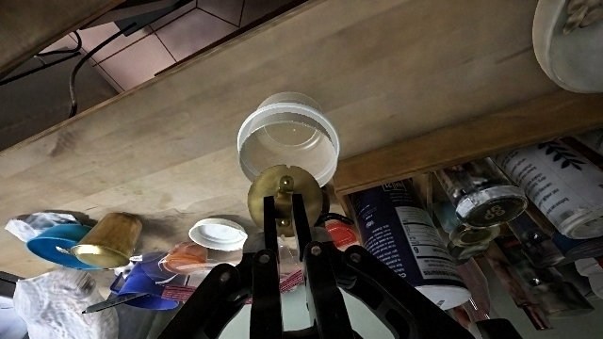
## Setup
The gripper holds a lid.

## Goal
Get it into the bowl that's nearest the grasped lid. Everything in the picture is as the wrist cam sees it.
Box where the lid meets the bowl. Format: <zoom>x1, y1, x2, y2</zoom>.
<zoom>170, 100, 360, 290</zoom>
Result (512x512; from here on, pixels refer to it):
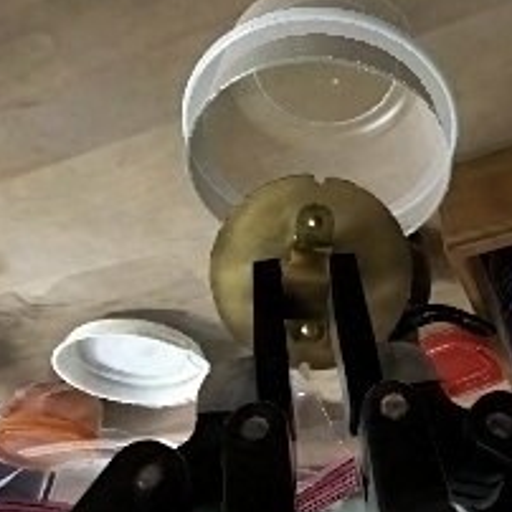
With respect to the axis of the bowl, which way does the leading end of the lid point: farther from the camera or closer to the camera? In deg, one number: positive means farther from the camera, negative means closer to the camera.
37
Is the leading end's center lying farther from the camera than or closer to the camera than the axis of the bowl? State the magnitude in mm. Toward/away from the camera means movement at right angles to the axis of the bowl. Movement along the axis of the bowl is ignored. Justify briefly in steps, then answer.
Leading end at [311, 273], bowl at [319, 174]
Gap along the axis ≈ 32.4 mm
Pushed straight in, it lands at [316, 197]
Its miss has a component of 23.1 px farther from the camera
Scale that way ≈ 2.2 px/mm
Offset = 23.1 / 2.2 = 10.5 mm
So: Farther, 10.5 mm
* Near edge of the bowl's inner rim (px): [326, 61]
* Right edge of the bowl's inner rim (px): [446, 182]
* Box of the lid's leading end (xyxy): [210, 173, 411, 368]
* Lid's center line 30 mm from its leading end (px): [306, 304]
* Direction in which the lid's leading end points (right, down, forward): [-0.04, -0.11, 0.99]
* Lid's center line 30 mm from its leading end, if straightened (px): [305, 365]
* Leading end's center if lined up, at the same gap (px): [314, 250]
